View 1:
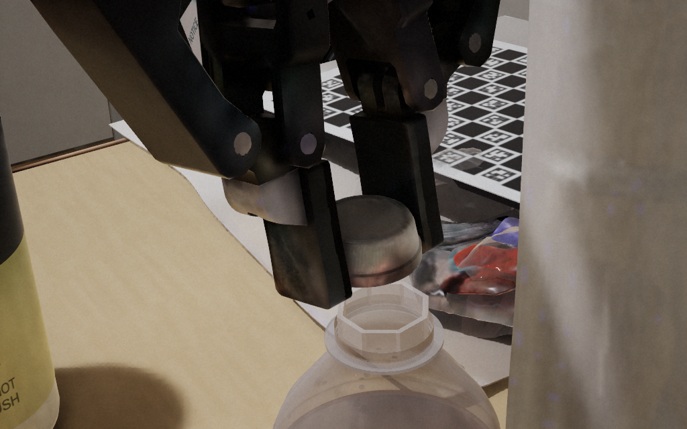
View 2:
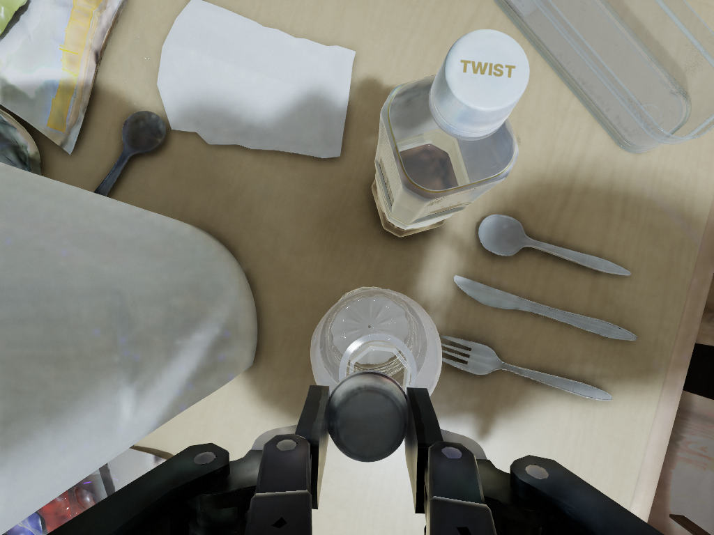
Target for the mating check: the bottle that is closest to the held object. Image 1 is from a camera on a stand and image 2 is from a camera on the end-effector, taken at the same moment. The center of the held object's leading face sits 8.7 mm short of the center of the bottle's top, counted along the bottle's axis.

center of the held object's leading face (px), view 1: (365, 256)
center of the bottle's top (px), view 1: (383, 305)
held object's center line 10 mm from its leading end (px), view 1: (363, 222)
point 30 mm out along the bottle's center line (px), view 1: (380, 204)
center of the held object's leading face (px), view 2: (367, 412)
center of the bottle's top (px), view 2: (379, 377)
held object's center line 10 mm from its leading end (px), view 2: (368, 422)
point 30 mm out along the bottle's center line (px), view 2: (384, 400)
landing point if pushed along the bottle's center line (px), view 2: (367, 404)
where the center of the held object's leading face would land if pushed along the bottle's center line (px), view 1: (366, 284)
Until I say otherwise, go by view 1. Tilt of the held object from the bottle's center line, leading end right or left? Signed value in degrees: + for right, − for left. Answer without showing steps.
1.0
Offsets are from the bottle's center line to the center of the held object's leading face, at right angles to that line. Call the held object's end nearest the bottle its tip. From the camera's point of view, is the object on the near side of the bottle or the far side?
The far side.
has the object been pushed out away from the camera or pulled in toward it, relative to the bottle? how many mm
pushed out away from the camera, 10.3 mm
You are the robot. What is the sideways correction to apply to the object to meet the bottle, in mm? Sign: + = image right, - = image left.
+4.1 mm
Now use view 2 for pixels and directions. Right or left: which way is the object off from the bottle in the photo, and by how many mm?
Left, 4.6 mm
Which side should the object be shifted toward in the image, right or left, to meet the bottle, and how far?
Right, 4.6 mm
